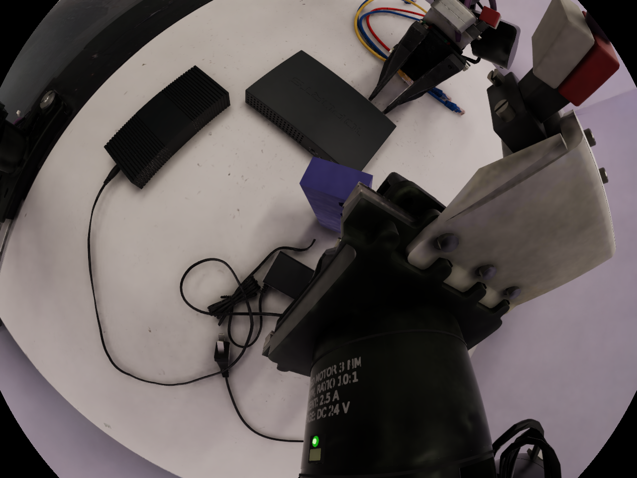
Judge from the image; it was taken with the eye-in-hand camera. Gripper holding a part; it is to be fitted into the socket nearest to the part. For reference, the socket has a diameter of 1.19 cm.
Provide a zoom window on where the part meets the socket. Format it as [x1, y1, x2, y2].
[290, 170, 390, 270]
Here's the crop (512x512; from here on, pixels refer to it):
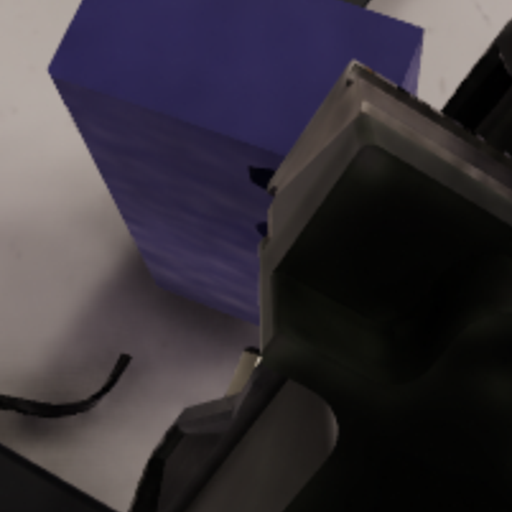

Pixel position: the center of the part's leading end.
(261, 353)

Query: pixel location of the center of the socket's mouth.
(290, 240)

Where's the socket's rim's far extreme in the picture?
(286, 249)

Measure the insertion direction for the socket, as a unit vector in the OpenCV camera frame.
[0.40, -0.90, 0.15]

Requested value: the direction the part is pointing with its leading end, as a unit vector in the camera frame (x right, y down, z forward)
[0.39, -0.90, 0.18]

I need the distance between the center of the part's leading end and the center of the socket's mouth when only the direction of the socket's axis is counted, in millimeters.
17.8 mm

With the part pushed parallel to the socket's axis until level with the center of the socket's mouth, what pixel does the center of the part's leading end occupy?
(304, 251)

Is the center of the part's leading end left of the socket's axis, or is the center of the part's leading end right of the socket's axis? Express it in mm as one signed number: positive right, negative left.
2.7

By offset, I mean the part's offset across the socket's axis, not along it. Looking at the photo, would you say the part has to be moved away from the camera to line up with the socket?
No

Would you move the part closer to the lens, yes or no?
Yes
